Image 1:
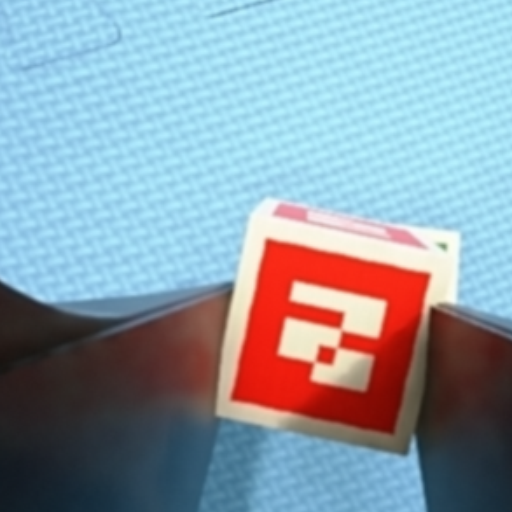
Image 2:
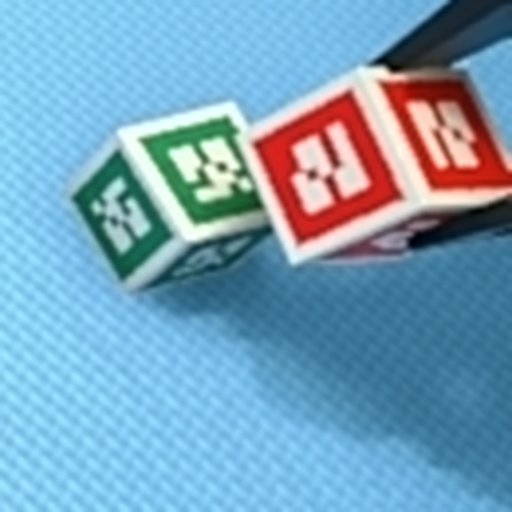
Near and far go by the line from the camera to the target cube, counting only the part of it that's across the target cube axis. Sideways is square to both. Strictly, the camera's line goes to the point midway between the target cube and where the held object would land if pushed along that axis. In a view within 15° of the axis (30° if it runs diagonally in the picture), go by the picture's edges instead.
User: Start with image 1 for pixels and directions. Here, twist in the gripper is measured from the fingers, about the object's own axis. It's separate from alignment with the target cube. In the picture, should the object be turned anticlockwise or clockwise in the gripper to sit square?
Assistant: anticlockwise
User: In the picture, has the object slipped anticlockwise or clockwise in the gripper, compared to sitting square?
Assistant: clockwise
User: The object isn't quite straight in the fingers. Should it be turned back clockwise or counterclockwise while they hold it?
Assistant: It should be turned back counterclockwise, 8.1 degrees.
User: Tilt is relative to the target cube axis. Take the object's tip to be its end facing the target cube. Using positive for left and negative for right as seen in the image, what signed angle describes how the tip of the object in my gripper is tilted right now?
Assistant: -8.7°
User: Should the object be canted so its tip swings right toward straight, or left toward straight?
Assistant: Left
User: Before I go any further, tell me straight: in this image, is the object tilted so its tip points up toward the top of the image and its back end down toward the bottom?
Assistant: Yes
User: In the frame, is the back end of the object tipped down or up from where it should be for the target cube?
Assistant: down
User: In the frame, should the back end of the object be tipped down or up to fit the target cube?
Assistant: up
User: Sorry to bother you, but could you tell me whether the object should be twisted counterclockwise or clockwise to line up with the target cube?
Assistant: Counterclockwise
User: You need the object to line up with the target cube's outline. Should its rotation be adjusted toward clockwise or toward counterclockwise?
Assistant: It should be adjusted toward counterclockwise.
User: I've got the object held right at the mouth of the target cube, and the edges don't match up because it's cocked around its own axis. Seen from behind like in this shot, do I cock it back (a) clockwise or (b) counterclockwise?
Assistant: b
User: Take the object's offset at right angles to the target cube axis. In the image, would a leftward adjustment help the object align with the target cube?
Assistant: No
